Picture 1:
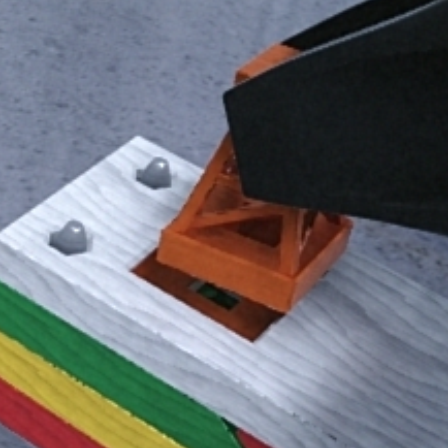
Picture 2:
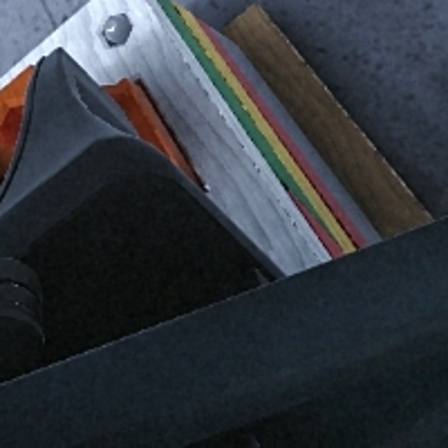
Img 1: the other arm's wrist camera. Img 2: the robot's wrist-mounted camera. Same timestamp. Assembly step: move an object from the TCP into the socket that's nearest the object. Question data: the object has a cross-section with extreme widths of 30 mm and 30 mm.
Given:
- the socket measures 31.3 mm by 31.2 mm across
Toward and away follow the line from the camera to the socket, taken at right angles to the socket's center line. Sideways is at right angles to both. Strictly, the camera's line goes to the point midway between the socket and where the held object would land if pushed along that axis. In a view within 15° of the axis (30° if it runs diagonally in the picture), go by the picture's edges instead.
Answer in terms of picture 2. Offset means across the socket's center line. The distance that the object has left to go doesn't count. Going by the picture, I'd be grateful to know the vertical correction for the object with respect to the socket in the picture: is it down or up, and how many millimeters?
Up, 1.7 mm
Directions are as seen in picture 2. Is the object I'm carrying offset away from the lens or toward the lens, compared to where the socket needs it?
It's offset toward the lens.
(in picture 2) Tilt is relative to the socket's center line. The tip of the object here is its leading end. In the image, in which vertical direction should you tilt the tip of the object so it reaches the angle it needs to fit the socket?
Up
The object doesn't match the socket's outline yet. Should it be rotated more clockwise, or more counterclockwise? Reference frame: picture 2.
It should be rotated more clockwise.
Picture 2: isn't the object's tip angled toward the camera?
yes
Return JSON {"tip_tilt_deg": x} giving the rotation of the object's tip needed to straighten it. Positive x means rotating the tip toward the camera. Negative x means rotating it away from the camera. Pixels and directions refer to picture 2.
{"tip_tilt_deg": -3}
